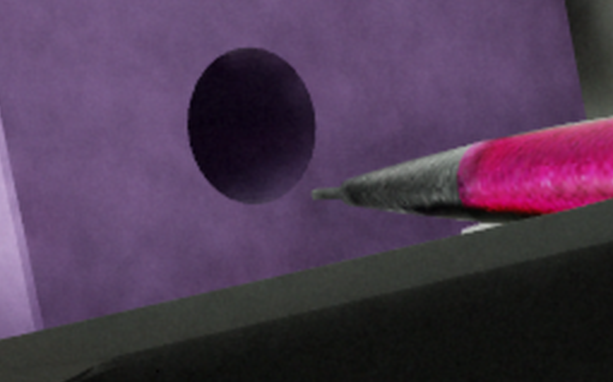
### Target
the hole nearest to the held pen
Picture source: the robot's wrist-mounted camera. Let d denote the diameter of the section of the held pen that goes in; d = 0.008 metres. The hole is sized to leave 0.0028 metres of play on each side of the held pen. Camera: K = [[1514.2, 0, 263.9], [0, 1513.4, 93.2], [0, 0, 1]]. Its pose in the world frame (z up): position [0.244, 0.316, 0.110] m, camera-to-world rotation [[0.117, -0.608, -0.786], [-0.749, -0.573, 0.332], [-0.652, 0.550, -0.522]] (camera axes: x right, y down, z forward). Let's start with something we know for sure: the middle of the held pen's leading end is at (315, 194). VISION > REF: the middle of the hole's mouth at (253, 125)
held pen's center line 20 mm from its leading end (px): (478, 182)
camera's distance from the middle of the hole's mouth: 13.1 cm
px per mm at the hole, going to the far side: 9.4
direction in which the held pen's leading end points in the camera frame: [-0.60, 0.10, 0.79]
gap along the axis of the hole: 0.8 mm
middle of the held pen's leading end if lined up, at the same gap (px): (259, 125)
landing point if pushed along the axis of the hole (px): (309, 194)
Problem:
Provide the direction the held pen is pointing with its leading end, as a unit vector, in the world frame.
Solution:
[-0.75, 0.66, 0.04]
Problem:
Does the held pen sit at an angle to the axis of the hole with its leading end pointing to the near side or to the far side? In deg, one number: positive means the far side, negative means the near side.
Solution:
-1
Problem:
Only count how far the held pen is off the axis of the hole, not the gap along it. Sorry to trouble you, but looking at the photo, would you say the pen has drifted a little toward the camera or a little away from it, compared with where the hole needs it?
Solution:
away
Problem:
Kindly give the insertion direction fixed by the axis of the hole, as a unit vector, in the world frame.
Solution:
[-0.75, 0.66, 0.00]
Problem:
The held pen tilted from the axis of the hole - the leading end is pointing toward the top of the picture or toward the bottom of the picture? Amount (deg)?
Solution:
down, 1 degree
